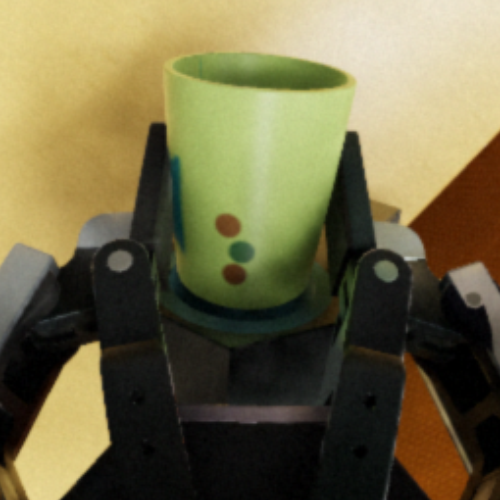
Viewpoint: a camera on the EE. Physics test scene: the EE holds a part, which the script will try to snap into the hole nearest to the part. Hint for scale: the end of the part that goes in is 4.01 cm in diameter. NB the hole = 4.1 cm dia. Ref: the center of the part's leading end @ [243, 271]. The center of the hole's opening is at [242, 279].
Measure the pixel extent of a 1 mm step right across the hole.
3.6

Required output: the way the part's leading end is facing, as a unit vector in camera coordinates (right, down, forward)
[-0.07, 0.87, 0.48]

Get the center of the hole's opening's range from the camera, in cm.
15.1 cm

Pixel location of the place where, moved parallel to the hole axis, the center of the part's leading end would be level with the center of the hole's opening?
[242, 282]

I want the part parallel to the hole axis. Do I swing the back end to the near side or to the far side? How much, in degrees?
3.0 degrees to the far side

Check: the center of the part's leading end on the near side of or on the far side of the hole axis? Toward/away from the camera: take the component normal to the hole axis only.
near side

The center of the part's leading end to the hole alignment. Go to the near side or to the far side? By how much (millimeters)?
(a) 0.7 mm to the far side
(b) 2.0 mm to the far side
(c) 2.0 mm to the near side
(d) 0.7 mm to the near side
b

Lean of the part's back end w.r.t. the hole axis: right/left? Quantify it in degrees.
0.3 degrees right
